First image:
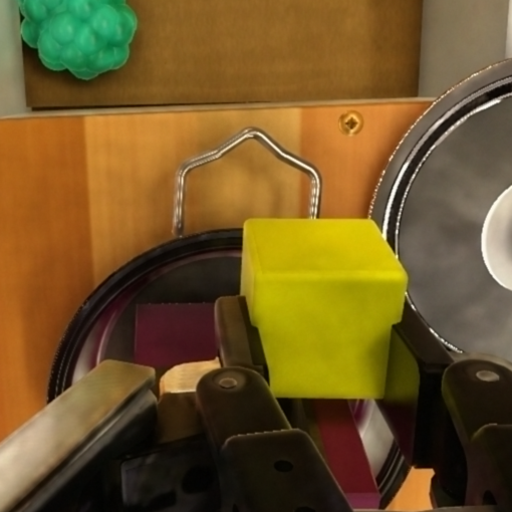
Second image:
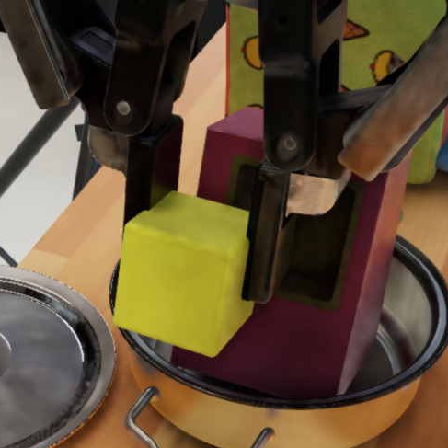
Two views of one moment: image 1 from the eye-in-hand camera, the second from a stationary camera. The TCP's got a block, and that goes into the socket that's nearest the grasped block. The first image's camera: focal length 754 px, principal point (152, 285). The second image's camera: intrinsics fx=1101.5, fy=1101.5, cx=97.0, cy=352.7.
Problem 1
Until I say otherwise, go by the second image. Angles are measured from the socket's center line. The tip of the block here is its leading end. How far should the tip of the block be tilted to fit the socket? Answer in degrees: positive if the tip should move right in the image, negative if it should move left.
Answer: -2°
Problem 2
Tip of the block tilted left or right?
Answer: Right
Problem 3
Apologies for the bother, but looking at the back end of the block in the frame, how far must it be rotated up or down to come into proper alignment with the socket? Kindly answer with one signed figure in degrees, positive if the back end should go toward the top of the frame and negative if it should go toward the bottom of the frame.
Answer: +5°
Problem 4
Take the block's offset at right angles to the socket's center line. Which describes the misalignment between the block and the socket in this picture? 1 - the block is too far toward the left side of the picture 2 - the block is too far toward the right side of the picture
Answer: 1
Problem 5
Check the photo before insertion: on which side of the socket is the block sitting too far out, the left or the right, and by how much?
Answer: The left, 17.7 mm
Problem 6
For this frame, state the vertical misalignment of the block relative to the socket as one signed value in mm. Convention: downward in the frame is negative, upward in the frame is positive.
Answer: -4.9 mm
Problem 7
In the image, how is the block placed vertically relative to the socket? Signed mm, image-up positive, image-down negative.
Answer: -4.9 mm
